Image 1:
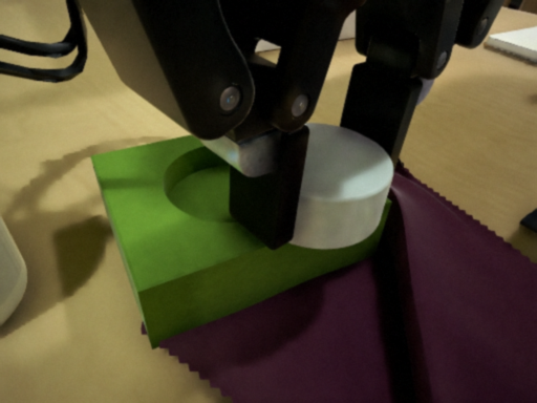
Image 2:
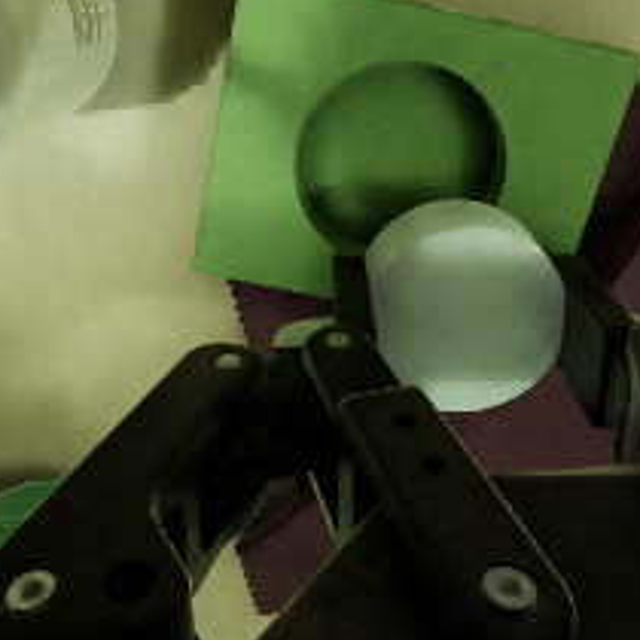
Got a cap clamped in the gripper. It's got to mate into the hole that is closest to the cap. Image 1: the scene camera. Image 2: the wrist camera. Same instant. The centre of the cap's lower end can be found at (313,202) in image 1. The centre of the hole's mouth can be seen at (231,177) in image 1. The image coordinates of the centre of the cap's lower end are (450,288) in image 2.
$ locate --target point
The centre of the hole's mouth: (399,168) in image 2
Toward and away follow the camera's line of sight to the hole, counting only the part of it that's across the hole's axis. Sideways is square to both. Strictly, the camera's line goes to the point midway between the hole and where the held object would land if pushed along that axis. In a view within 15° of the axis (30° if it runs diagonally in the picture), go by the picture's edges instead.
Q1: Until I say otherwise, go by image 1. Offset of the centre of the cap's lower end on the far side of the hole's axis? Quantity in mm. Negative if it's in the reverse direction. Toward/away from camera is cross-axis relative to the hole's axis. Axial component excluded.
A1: -12.3
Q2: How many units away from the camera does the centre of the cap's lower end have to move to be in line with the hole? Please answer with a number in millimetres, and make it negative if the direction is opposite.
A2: 12.3
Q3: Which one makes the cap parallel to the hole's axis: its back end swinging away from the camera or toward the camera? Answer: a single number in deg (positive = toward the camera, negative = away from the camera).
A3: 0.8
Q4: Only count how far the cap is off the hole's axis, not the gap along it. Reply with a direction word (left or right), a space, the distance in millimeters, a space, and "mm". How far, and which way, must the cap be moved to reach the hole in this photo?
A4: left 29.2 mm
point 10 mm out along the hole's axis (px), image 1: (230,154)
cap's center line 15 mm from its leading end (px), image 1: (319,164)
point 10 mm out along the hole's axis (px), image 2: (403,181)
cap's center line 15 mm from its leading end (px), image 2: (462,317)
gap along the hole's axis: 1.2 mm
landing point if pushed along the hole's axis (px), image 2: (449,286)
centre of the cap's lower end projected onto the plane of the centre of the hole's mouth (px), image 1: (313,204)
